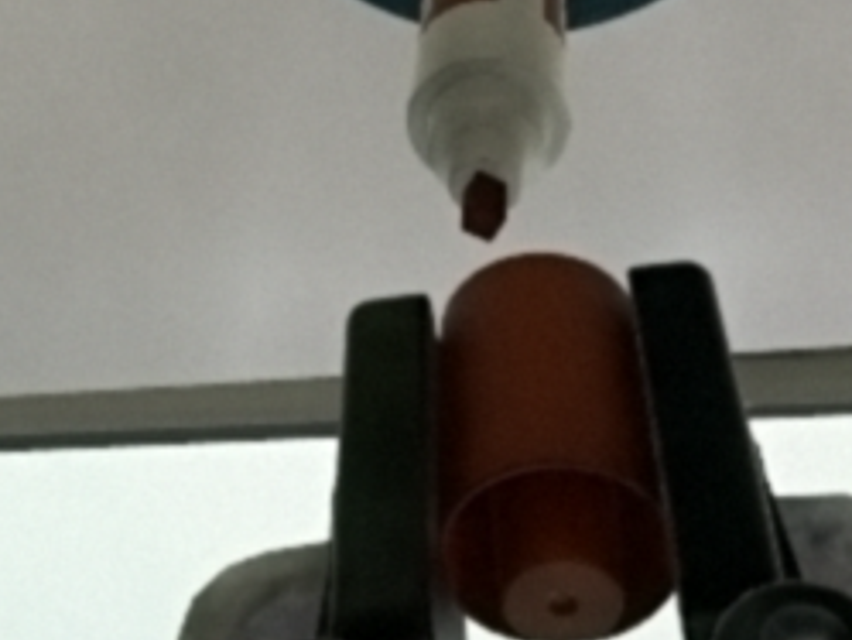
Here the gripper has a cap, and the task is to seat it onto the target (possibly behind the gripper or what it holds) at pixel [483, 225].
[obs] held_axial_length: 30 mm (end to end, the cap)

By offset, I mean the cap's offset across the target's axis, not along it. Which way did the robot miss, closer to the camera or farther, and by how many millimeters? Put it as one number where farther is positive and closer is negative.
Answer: -0.8 mm

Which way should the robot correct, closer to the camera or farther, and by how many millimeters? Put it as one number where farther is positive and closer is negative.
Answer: +0.8 mm

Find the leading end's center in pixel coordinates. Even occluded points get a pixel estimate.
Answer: [539, 331]

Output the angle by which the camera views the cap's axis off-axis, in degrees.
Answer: 40°

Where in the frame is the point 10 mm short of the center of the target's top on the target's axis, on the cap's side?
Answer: [480, 292]

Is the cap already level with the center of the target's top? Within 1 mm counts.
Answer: No

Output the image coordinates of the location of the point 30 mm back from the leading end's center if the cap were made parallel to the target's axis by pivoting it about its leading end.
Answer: [540, 607]

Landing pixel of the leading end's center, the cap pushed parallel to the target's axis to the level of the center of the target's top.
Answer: [539, 221]

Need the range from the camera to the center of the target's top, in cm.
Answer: 17.5 cm
